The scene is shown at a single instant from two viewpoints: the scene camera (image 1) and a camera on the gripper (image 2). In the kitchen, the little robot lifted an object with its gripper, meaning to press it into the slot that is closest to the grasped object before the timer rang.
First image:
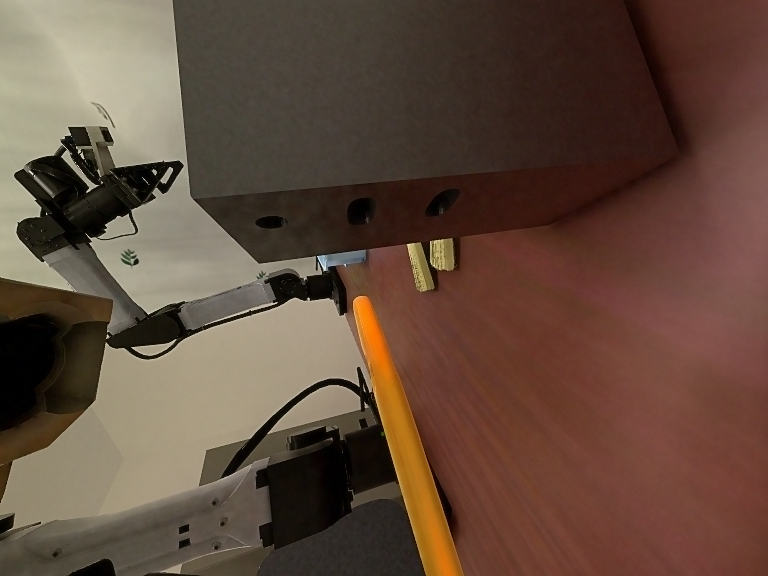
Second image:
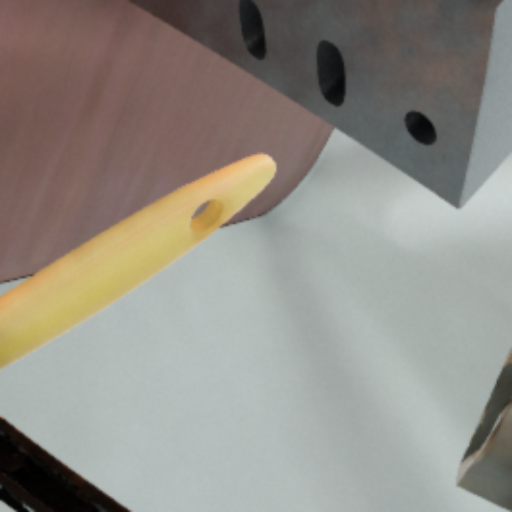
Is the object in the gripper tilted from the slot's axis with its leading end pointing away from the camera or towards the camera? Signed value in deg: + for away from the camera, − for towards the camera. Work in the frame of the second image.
-5
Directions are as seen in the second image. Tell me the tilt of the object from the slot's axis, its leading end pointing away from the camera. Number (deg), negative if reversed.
-5
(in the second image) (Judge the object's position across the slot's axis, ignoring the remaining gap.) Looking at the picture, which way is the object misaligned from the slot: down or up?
Down
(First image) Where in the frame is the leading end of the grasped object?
[359, 296]
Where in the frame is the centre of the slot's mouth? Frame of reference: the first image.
[361, 212]
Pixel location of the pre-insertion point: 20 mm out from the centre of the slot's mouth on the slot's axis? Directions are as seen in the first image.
[374, 285]
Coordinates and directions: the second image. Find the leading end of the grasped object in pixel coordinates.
[272, 161]
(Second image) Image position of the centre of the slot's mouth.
[331, 74]
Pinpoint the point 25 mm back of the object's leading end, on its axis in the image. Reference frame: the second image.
[166, 231]
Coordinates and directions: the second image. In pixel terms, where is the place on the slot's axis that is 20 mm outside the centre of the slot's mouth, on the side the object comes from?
[264, 127]
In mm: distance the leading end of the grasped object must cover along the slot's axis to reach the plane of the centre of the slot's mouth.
22.8 mm
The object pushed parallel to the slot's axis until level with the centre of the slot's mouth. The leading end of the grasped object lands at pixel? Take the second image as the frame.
[348, 98]
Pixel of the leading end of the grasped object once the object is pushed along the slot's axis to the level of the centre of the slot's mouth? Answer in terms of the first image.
[343, 208]
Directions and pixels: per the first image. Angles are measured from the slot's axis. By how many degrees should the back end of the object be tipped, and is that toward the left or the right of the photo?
7°, toward the left.
